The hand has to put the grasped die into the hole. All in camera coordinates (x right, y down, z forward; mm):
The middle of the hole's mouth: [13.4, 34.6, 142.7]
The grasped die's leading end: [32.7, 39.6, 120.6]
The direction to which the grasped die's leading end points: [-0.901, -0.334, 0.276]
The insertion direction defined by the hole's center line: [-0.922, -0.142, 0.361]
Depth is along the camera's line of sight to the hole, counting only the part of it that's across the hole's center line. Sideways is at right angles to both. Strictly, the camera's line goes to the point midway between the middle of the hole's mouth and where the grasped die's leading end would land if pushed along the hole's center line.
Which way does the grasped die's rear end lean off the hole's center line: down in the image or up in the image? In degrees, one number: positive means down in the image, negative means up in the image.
+10
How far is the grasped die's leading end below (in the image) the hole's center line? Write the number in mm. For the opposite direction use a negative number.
+5
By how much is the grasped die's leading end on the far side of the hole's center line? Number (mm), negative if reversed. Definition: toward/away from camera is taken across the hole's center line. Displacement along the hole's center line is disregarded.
-13
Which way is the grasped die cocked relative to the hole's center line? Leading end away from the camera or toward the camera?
toward
